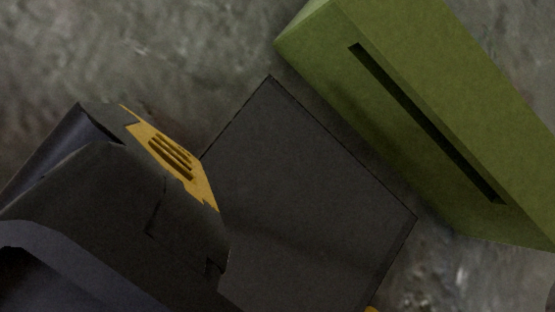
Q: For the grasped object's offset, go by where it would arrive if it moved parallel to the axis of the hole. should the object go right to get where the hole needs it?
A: yes
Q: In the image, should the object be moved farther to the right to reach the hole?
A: Yes
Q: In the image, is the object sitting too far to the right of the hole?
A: No
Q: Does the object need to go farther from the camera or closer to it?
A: Closer to the camera, by 10.1 mm.
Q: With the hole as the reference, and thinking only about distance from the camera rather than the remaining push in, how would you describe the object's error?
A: Further from the camera than the target
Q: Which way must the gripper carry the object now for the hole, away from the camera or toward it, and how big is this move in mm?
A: Toward the camera, 10.1 mm.
